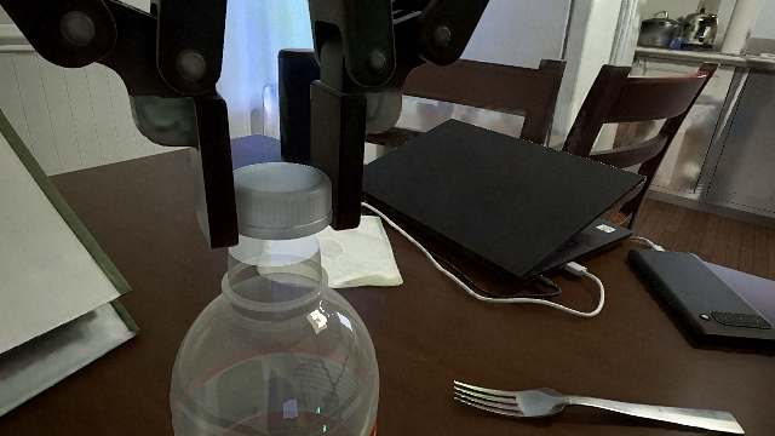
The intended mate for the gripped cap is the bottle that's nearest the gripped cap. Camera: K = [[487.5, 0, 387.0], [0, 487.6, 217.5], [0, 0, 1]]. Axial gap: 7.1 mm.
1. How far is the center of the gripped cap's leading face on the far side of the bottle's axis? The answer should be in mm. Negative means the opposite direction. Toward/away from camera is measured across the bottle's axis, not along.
2

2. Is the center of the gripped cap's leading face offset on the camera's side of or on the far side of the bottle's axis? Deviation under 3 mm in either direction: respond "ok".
ok

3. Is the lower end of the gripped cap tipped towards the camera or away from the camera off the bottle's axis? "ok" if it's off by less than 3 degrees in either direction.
ok

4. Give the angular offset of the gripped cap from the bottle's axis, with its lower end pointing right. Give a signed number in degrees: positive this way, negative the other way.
-0.2
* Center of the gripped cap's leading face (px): (279,217)
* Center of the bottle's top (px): (274,244)
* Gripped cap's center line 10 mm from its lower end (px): (278,183)
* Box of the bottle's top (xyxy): [228, 225, 320, 266]
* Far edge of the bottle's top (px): (274,225)
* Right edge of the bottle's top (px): (320,242)
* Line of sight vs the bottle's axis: 63.1 degrees
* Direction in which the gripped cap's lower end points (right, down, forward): [-0.07, 0.91, 0.40]
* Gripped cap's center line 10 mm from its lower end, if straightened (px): (278,183)
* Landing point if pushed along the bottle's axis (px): (279,240)
